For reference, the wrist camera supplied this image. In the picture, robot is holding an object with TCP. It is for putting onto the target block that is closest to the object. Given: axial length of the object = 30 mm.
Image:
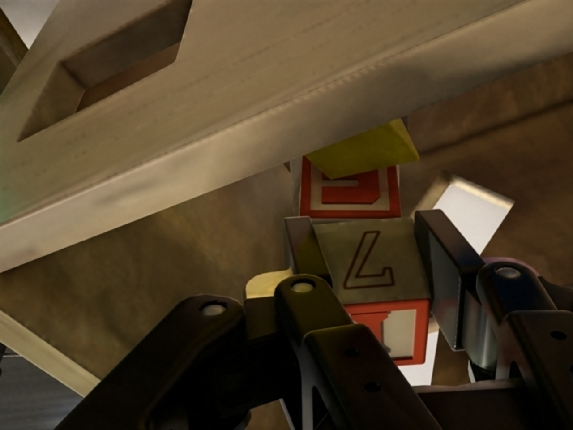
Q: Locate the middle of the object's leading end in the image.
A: (360, 254)
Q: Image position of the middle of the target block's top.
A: (348, 252)
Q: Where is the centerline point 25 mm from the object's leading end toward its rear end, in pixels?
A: (369, 322)
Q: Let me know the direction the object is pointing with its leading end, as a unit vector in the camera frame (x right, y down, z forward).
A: [-0.02, -0.69, 0.72]
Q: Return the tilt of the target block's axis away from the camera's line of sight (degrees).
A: 49 deg
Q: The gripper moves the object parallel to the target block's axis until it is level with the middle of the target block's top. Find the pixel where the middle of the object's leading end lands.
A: (360, 247)
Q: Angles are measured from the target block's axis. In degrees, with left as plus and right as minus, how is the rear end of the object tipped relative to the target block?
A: -4°
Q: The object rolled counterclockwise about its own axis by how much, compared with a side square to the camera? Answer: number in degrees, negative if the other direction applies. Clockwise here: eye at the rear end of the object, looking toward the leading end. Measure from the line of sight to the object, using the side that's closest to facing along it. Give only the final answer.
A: -4
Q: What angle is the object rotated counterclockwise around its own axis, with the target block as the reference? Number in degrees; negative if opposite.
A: 3
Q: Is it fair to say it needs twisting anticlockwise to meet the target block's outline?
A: No
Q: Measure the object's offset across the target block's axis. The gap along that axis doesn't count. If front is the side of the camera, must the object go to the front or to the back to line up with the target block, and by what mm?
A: To the back, 2.1 mm.
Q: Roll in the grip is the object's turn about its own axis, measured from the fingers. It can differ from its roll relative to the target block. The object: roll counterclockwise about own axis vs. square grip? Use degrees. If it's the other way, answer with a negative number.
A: 6
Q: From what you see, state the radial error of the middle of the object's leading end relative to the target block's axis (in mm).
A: 4.1 mm
